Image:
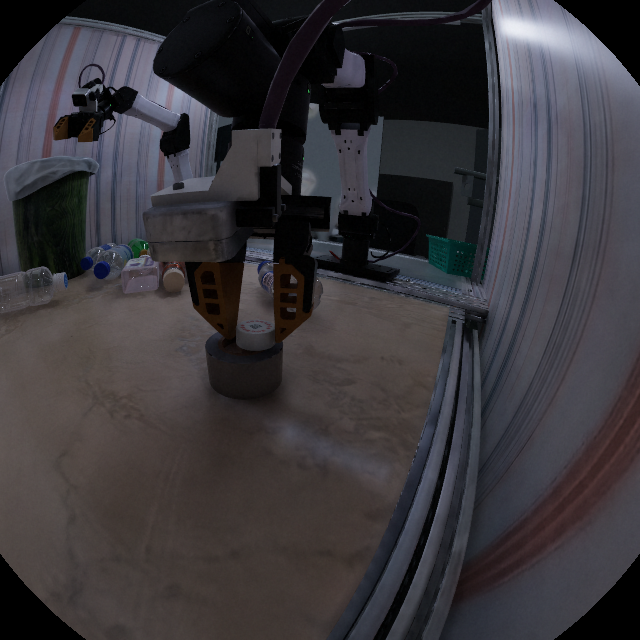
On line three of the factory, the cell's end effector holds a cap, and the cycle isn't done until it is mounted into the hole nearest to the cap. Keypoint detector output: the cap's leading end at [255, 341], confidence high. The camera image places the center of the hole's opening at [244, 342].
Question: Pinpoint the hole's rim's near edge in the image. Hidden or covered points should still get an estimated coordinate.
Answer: [243, 353]
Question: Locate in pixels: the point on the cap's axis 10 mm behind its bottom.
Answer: [255, 329]
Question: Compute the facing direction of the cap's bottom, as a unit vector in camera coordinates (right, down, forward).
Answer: [-0.08, 0.93, 0.35]
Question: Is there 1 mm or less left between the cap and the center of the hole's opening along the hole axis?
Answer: Yes
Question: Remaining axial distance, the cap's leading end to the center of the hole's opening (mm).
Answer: 0.5 mm
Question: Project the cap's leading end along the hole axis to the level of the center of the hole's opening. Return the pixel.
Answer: [255, 342]
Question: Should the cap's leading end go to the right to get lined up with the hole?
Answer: No
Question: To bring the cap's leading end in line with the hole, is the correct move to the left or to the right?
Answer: Left
